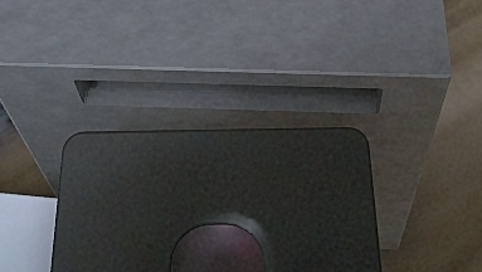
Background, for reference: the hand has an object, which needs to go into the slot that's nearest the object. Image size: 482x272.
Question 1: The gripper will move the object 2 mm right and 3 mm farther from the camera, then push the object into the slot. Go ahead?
No. That move goes the wrong way. Swing the object's tail end 5 degrees left and 9 degrees closer to the camera, pivoting on its leading end. Twist it 4 degrees counterclockwise, as seen from its tail end. Shift the object 2 mm right and 3 mm closer to the camera. Then push it straight in.
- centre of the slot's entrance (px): [228, 97]
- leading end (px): [217, 134]
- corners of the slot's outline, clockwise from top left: [73, 79], [383, 88], [378, 113], [83, 104]
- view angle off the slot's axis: 63 degrees
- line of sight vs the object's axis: 74 degrees
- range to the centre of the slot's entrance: 17.2 cm
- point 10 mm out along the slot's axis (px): [224, 142]
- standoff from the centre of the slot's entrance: 7 mm
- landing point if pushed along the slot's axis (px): [219, 104]
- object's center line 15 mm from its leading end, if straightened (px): [210, 207]
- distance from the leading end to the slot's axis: 4 mm
